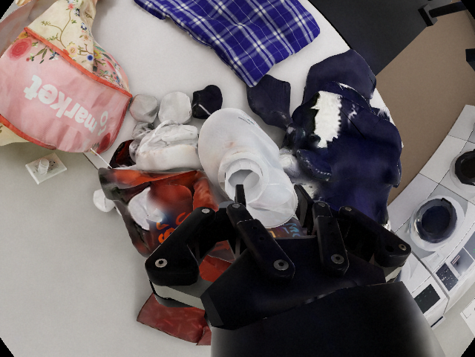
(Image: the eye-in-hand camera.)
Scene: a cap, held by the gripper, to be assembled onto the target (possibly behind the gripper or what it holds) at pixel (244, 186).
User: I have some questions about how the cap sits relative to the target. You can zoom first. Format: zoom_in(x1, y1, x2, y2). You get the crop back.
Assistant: zoom_in(210, 100, 340, 230)
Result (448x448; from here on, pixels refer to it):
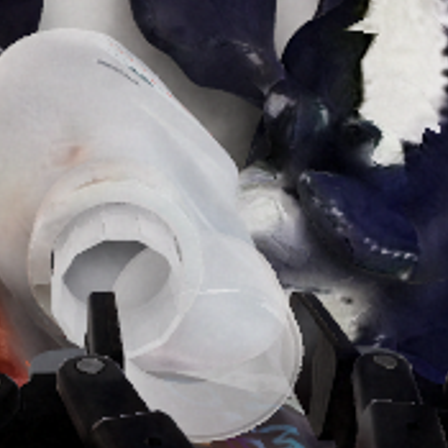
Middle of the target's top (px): (119, 297)
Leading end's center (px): (195, 313)
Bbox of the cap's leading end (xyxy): [107, 231, 281, 385]
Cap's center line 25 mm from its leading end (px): (211, 368)
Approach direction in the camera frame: [0.00, -0.35, 0.93]
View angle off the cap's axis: 31°
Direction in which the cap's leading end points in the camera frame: [-0.02, -0.45, 0.89]
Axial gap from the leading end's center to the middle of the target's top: 22 mm
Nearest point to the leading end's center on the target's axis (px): (122, 331)
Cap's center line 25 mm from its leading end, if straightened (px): (211, 359)
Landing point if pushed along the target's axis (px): (184, 281)

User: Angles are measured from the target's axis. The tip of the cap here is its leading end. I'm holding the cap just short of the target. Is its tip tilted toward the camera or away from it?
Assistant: Toward the camera.

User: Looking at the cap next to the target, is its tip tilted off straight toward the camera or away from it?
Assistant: Its tip is tilted off toward the camera.
